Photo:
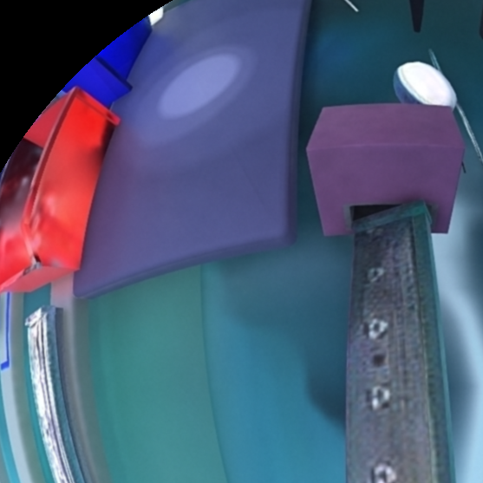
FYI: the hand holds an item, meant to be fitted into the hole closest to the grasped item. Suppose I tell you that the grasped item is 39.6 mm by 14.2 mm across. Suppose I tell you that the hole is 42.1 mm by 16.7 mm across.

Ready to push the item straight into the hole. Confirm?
No. Twist the item 22 deg clockwise, as seen from its rear end. Then guide it straight in.
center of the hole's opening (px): (390, 216)
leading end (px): (390, 218)
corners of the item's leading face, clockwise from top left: (350, 220), (422, 197), (431, 217), (362, 237)
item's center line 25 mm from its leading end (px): (391, 250)
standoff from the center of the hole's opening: 2.1 mm
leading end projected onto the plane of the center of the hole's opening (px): (390, 215)
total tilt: 2 deg
